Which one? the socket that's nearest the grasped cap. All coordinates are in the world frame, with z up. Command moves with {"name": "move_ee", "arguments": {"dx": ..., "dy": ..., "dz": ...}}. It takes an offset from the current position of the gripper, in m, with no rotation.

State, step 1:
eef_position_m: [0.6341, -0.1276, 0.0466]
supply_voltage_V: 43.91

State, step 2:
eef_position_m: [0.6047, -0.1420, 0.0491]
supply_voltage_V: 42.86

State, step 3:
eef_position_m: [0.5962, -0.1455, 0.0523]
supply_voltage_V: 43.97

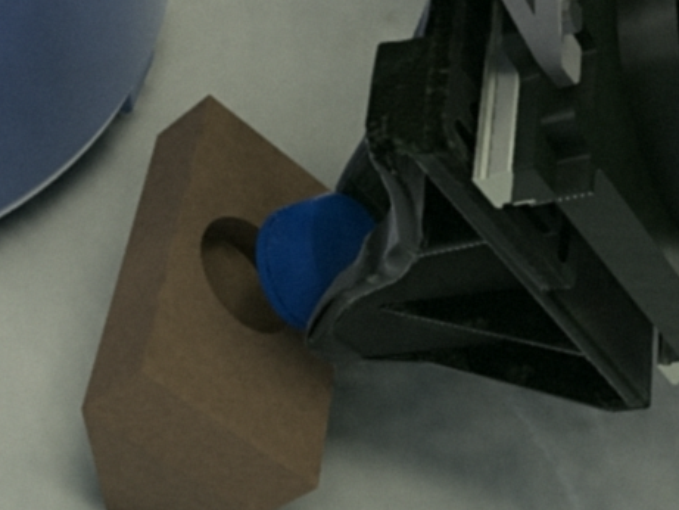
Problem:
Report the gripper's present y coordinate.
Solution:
-0.1455
